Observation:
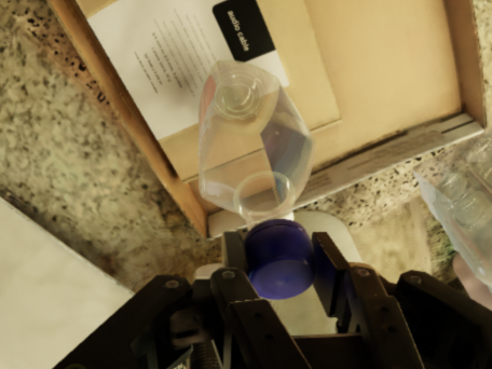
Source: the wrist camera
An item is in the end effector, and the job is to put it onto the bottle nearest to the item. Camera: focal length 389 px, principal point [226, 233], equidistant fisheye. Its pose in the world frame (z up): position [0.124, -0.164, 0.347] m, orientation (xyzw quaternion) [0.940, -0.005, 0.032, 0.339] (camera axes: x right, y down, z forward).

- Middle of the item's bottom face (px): [275, 242]
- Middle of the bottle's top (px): [270, 221]
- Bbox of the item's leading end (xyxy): [242, 217, 308, 264]
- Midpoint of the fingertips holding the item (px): [275, 249]
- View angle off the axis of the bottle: 39 deg
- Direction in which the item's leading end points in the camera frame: [-0.05, -0.69, 0.72]
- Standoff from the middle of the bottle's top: 15.4 mm
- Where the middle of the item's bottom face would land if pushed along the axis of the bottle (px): [270, 221]
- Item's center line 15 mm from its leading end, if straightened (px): [281, 266]
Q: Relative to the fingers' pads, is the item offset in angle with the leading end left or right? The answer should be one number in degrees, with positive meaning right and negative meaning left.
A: -1
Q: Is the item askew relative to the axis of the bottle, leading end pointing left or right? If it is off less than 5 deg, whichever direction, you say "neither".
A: neither
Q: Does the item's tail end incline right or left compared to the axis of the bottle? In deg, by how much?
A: 2 deg left
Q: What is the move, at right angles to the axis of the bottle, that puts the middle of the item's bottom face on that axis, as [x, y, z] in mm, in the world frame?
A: [-0.1, 0.1, 0.0]
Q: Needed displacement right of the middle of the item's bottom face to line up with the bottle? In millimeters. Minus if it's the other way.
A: -0.1
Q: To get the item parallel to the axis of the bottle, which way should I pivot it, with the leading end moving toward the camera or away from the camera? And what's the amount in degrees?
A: 4 deg away
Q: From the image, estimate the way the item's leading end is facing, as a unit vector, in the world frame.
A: [0.02, 0.08, -1.00]
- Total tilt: 5 deg
